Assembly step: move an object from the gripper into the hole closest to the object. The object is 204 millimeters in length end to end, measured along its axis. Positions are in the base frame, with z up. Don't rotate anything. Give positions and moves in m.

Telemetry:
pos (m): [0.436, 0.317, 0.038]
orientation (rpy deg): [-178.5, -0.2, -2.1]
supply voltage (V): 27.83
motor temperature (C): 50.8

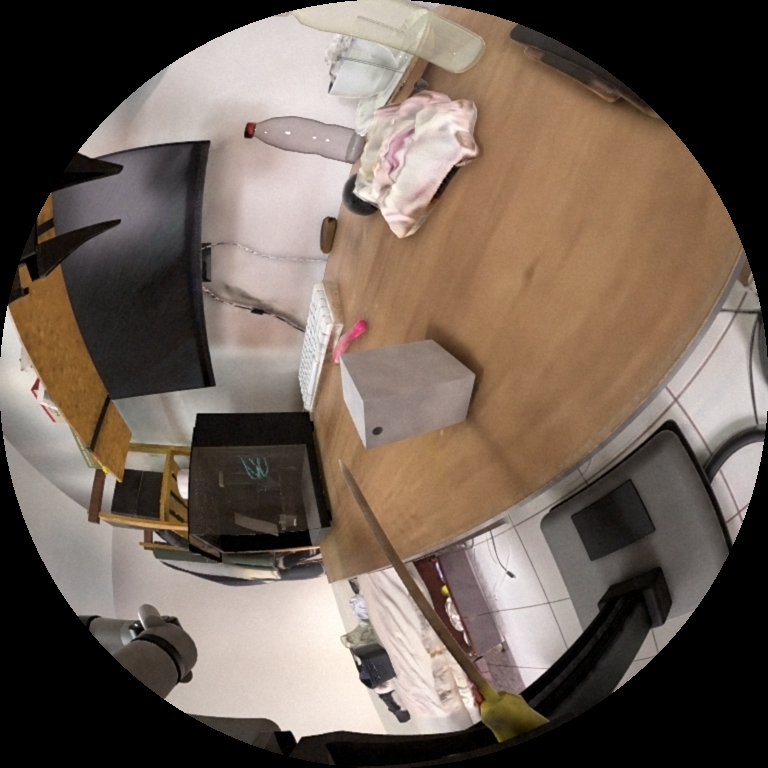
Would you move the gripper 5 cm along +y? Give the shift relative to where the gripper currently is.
[0.000, 0.050, 0.000]
